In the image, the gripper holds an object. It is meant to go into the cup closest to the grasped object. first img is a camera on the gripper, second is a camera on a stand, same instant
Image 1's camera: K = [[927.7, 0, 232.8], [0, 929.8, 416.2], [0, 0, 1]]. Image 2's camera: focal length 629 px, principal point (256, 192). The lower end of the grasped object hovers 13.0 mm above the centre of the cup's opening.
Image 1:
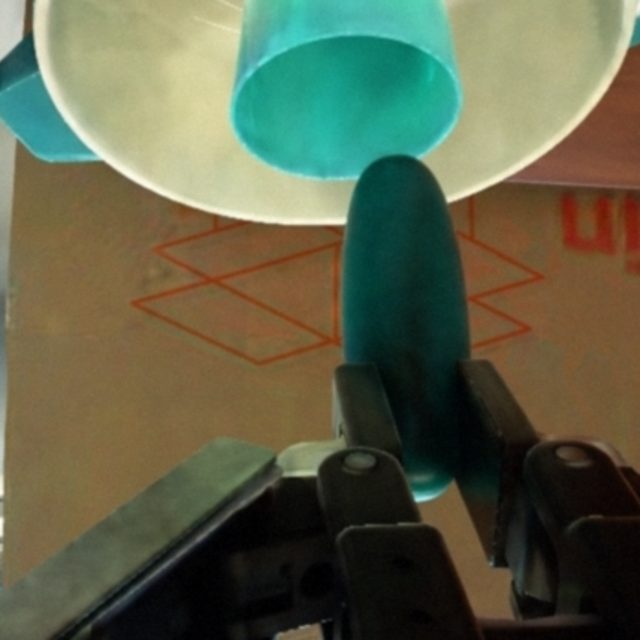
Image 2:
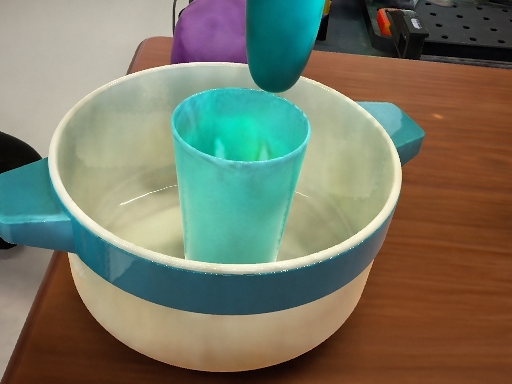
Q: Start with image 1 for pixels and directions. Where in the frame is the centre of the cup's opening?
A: (344, 114)
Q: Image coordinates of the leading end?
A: (393, 163)
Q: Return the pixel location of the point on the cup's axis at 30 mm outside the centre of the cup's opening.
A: (348, 239)
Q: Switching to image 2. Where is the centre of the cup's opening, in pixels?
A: (241, 121)
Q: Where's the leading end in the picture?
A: (272, 88)
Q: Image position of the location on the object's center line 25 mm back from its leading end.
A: (281, 18)
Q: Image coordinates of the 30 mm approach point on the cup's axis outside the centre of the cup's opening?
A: (248, 42)
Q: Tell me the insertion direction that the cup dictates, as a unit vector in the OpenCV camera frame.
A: [-0.09, 0.78, 0.62]
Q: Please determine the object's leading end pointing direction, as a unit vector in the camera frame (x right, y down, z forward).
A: [-0.10, 0.77, 0.63]
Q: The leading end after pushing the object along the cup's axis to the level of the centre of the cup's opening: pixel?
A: (268, 120)
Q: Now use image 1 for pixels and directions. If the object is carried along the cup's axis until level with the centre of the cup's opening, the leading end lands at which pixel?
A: (391, 110)
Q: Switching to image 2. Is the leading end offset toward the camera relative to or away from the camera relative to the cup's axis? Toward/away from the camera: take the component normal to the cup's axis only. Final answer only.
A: away
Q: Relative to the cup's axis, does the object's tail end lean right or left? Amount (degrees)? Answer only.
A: right, 1°
